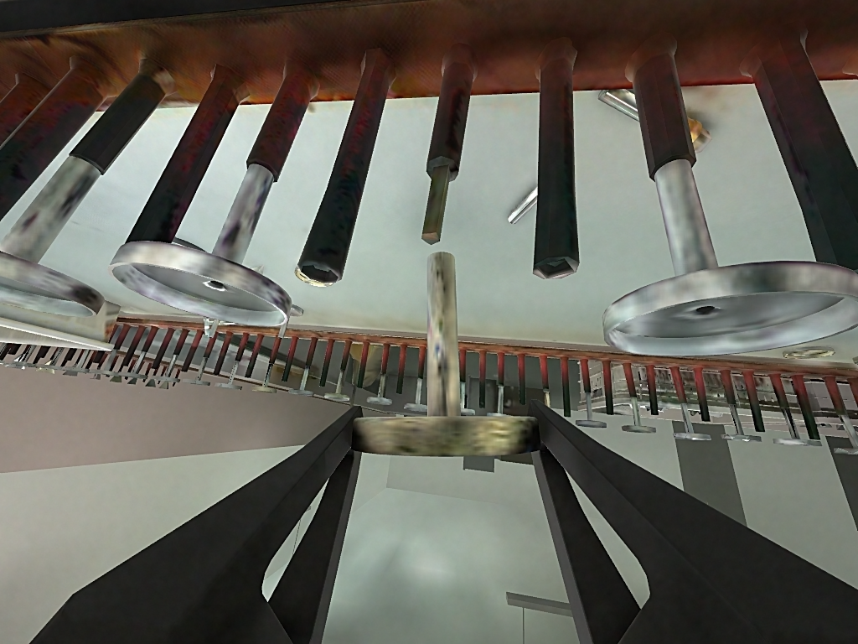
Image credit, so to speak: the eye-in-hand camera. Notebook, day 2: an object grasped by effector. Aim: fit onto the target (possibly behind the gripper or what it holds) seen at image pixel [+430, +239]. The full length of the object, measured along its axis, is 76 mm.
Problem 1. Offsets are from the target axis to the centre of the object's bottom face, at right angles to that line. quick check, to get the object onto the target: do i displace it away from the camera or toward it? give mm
toward the camera, 4 mm
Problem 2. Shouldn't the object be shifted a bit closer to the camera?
Yes
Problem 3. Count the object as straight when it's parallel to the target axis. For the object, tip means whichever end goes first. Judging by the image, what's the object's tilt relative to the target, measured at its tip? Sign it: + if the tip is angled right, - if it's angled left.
-6°
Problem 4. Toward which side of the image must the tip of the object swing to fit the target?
Right
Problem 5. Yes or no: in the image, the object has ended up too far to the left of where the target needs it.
No
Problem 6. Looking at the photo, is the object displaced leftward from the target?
No
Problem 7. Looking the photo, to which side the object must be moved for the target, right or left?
Left
